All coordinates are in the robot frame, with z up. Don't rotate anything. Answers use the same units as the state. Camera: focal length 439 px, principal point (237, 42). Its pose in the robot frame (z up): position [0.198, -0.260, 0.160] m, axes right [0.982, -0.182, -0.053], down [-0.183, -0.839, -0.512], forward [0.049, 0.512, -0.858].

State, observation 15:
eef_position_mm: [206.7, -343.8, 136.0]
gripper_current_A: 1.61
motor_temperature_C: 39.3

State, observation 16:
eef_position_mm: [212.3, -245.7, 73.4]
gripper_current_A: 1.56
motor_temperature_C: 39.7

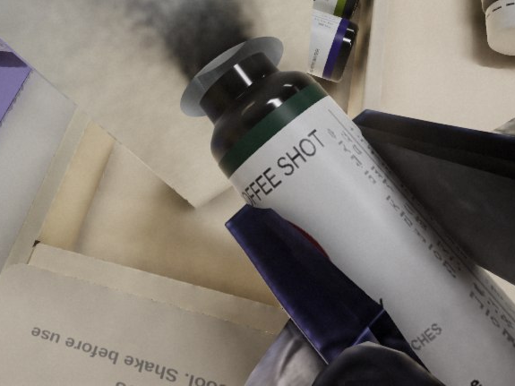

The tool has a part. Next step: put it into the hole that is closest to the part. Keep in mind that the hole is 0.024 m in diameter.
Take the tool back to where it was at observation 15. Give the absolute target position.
[206.7, -343.8, 136.0]
